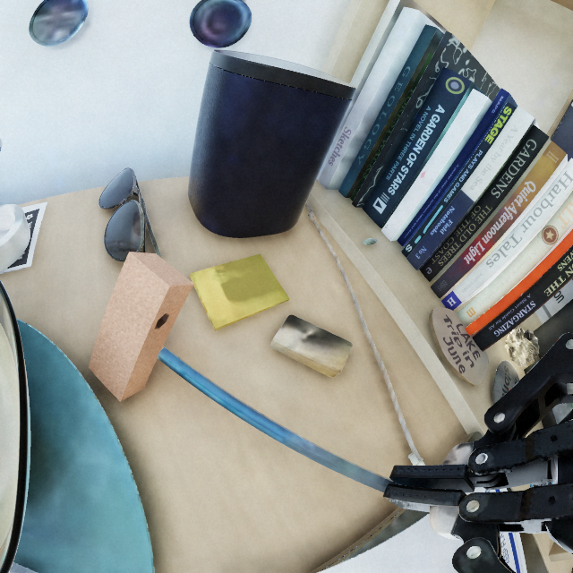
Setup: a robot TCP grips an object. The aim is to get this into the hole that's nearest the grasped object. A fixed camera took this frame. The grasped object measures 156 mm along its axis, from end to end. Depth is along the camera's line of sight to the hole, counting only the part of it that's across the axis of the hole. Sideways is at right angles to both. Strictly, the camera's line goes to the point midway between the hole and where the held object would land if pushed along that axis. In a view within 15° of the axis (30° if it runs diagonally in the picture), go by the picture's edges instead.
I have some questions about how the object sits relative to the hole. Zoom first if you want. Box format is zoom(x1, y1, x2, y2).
zoom(120, 300, 220, 400)
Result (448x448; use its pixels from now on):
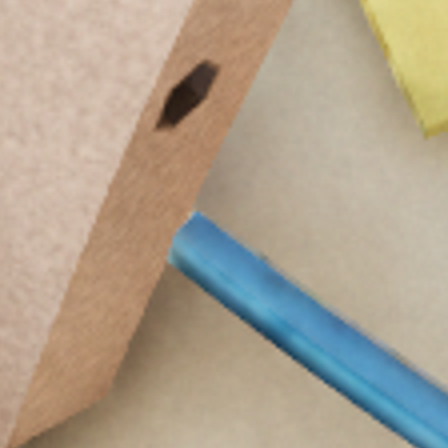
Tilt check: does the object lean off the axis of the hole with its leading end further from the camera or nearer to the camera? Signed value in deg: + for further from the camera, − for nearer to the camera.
4.6
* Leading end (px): x=186, y=233
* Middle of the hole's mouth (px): x=188, y=94
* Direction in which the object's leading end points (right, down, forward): [-0.86, -0.48, 0.19]
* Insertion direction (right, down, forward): [-0.82, -0.55, 0.14]
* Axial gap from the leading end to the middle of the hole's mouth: 9.1 mm
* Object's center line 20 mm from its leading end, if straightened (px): x=319, y=345
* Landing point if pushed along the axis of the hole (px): x=131, y=184
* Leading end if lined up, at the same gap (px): x=244, y=143
